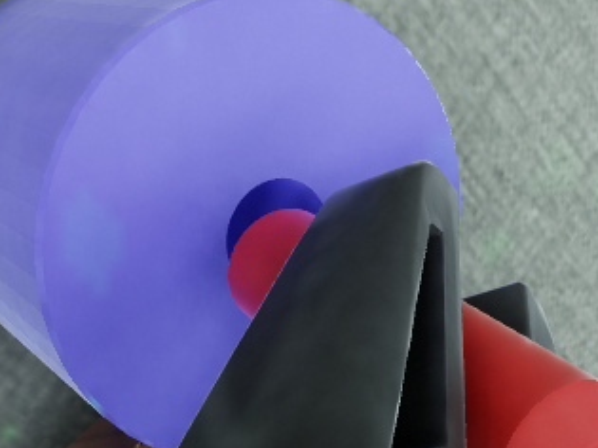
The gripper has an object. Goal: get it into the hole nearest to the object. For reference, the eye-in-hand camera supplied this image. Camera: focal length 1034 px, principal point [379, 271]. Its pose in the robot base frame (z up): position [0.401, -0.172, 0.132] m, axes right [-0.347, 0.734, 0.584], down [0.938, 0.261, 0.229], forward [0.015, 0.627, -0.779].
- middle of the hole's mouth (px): [278, 236]
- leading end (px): [281, 265]
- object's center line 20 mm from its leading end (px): [416, 358]
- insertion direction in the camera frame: [-0.58, -0.23, 0.78]
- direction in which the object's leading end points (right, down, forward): [-0.54, -0.32, 0.78]
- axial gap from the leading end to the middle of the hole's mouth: 9 mm
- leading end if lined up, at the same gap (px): [329, 256]
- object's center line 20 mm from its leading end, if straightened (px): [430, 330]
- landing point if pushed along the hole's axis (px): [232, 243]
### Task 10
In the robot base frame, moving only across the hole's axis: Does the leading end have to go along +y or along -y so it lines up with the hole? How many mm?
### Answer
4 mm +y
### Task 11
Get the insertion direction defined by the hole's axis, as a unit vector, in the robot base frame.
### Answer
[0.00, 0.00, -1.00]
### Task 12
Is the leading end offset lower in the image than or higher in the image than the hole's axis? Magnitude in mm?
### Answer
2 mm lower
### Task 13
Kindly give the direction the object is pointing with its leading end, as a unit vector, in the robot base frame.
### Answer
[-0.11, 0.01, -0.99]
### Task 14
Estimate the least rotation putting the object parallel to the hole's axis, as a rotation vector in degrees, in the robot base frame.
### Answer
[-1, -6, 0]
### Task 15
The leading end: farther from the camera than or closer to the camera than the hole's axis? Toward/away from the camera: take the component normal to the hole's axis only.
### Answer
closer
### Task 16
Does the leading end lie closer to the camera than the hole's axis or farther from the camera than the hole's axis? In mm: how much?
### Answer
4 mm closer
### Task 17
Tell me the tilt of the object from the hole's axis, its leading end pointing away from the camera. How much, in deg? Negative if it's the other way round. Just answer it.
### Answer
0
